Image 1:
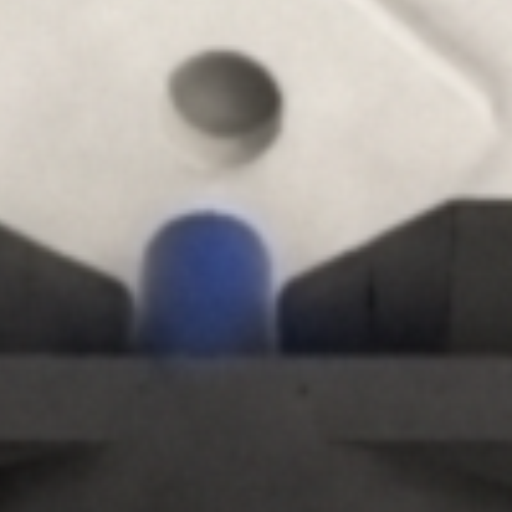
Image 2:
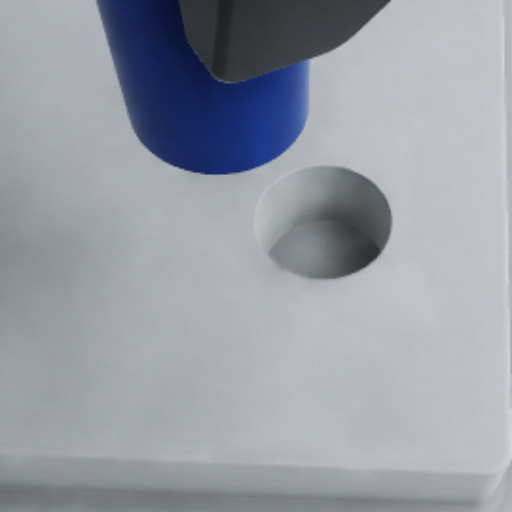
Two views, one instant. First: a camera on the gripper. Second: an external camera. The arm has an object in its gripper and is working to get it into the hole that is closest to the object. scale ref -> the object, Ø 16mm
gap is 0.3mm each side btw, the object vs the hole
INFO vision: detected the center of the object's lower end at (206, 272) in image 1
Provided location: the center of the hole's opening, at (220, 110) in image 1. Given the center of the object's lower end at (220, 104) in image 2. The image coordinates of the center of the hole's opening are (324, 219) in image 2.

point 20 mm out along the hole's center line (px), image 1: (210, 158)
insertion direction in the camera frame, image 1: [0.03, -0.43, 0.90]
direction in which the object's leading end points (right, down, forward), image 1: [-0.04, -0.43, 0.90]
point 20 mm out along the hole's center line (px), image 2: (322, 120)
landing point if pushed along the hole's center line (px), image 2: (247, 263)
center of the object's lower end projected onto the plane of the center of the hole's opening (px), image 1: (221, 186)

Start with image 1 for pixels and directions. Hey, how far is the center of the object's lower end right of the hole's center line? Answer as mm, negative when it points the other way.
2

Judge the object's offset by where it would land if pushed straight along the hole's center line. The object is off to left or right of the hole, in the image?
Right

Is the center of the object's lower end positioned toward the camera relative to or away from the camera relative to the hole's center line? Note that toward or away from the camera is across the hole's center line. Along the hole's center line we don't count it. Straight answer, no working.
away

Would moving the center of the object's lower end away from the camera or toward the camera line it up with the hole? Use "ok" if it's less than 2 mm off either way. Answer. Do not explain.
toward

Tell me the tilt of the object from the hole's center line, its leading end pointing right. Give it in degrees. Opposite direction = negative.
-3

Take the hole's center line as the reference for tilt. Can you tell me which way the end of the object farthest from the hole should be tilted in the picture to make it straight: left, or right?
Left
